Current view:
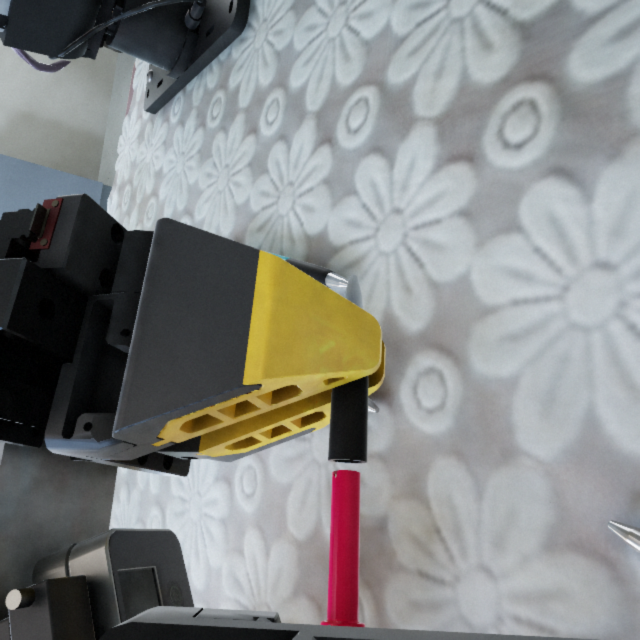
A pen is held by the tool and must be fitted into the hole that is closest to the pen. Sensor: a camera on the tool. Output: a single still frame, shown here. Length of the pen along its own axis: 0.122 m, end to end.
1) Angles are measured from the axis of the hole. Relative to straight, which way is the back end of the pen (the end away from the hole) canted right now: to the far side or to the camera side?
Camera side
